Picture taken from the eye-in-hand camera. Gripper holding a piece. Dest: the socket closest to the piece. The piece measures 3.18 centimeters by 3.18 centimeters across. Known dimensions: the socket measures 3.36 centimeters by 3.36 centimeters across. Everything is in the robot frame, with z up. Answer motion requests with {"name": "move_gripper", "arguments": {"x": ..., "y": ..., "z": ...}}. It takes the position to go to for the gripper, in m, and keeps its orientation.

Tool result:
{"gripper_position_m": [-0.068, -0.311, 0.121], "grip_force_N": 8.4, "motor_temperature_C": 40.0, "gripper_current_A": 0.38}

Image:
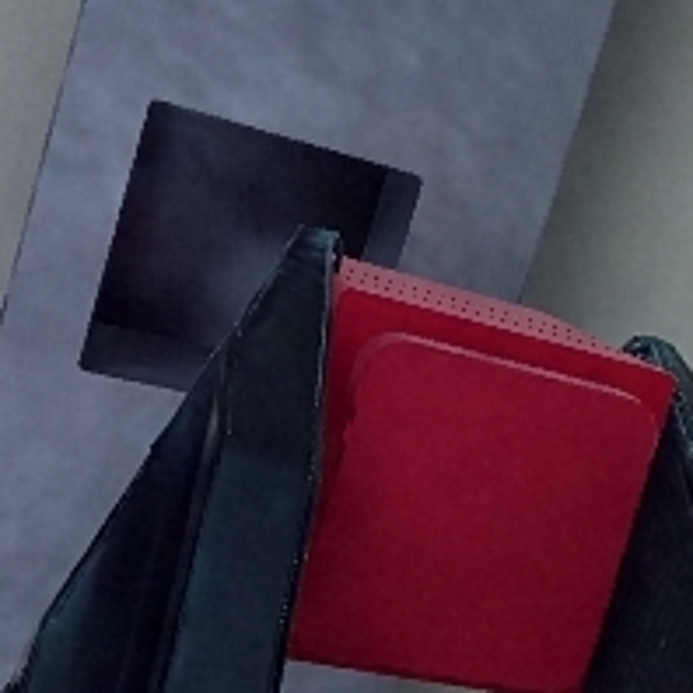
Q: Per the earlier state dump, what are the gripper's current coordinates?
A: [-0.068, -0.311, 0.121]
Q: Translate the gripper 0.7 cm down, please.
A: {"name": "move_gripper", "arguments": {"x": -0.068, "y": -0.311, "z": 0.114}}
